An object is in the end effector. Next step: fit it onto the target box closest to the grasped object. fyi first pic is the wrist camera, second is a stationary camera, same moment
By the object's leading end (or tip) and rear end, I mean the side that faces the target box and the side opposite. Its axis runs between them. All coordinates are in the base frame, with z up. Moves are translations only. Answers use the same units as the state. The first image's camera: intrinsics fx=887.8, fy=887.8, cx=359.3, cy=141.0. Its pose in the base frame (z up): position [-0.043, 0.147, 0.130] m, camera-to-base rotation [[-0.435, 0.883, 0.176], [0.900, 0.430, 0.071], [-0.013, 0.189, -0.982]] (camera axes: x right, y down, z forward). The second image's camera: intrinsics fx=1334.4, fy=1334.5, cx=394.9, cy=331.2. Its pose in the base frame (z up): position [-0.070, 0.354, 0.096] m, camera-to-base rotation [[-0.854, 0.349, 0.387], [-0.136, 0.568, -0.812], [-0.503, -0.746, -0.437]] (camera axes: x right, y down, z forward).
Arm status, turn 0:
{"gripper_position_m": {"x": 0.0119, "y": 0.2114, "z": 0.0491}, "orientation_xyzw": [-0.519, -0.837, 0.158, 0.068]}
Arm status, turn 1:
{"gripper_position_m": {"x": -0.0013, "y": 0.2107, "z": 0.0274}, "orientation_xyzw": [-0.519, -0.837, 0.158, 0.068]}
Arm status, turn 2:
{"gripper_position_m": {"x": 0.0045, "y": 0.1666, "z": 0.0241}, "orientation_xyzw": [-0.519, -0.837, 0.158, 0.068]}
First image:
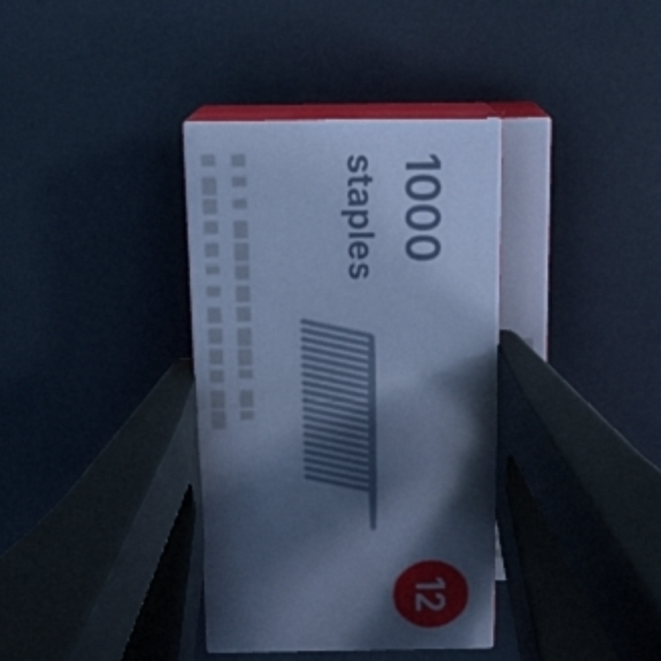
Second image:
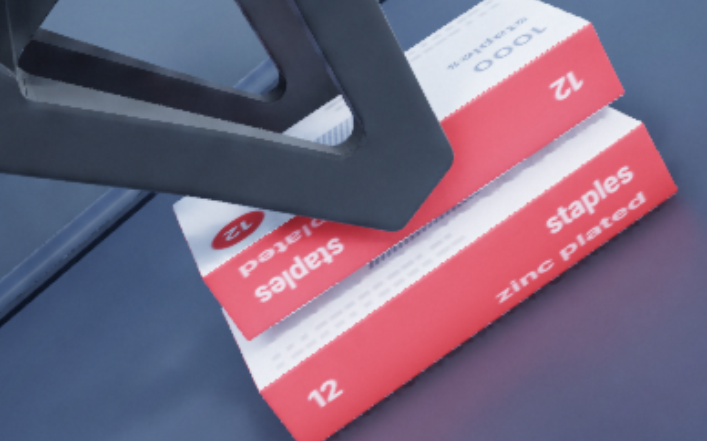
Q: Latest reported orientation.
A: [-0.519, -0.837, 0.158, 0.068]
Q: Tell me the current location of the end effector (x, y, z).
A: {"x": 0.0045, "y": 0.1666, "z": 0.0241}
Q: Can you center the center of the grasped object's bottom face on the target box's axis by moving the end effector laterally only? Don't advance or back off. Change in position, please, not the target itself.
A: {"x": -0.0019, "y": 0.0091, "z": 0.0000}
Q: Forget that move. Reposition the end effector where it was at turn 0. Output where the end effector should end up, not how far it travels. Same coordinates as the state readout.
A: {"x": 0.0119, "y": 0.2114, "z": 0.0491}
